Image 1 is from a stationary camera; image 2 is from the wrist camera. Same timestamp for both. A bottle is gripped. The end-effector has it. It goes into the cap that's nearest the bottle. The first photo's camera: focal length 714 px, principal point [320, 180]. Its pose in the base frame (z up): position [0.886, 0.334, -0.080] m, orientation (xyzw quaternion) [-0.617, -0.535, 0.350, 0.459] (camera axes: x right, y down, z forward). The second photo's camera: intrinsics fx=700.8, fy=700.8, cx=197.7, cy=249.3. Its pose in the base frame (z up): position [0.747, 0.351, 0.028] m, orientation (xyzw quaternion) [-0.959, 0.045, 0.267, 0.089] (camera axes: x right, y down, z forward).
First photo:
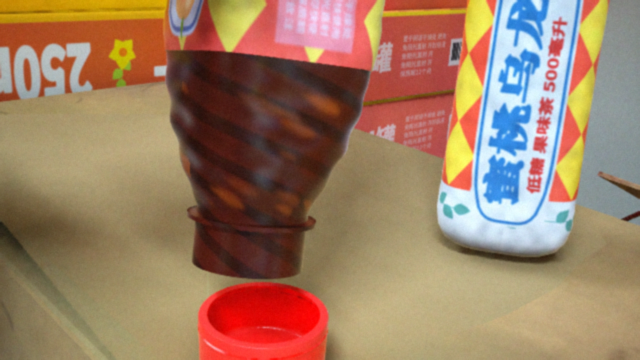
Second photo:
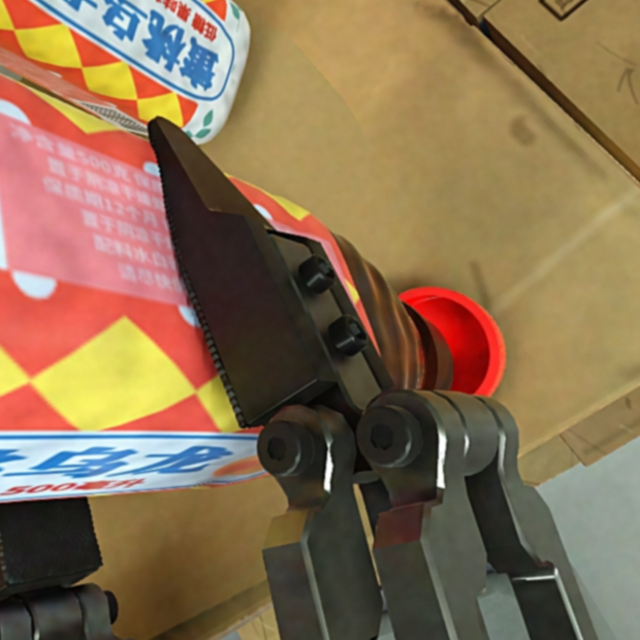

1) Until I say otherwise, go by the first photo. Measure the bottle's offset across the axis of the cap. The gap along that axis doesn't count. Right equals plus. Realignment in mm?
5.5 mm
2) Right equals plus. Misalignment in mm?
-5.5 mm
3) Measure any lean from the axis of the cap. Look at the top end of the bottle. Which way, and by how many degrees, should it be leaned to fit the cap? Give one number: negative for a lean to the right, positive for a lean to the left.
+4°
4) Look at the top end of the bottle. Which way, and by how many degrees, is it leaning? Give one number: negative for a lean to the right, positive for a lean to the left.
-4°
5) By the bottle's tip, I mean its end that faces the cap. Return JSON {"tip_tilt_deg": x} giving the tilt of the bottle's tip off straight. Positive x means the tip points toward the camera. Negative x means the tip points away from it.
{"tip_tilt_deg": 13}
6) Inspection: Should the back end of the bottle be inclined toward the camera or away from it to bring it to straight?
The back end should be inclined 13° toward the camera.
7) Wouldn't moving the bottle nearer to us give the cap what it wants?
Yes
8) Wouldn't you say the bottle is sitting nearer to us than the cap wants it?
No
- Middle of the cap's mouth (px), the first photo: [263, 312]
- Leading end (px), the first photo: [247, 264]
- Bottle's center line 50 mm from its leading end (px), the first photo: [263, 101]
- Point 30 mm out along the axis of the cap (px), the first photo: [267, 222]
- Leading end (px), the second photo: [397, 368]
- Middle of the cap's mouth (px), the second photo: [429, 351]
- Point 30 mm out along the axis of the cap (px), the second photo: [402, 349]
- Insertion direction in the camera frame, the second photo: [0.52, 0.15, 0.84]
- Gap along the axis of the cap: 13.4 mm
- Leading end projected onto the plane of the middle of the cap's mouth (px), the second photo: [409, 368]
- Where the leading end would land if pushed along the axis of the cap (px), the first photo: [246, 302]
